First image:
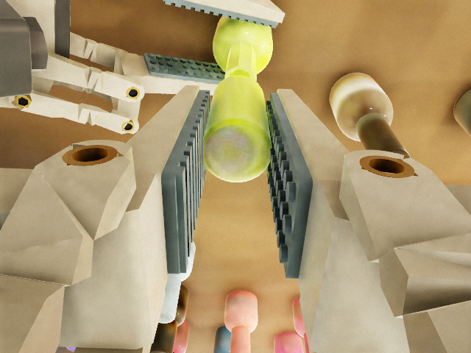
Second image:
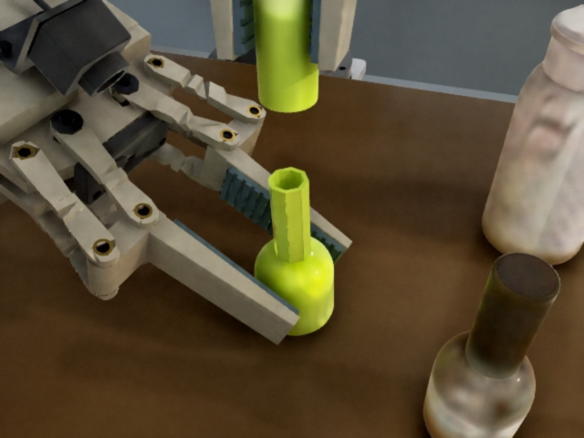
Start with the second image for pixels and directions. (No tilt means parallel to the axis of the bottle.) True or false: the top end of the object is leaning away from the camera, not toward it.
True
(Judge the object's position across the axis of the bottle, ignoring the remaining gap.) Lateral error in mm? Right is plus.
1.2 mm
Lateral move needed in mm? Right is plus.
-1.2 mm
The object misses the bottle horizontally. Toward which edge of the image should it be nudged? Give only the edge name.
left
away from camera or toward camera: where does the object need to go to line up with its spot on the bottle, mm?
toward camera, 3.9 mm
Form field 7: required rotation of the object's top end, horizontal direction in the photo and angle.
Left, 2°
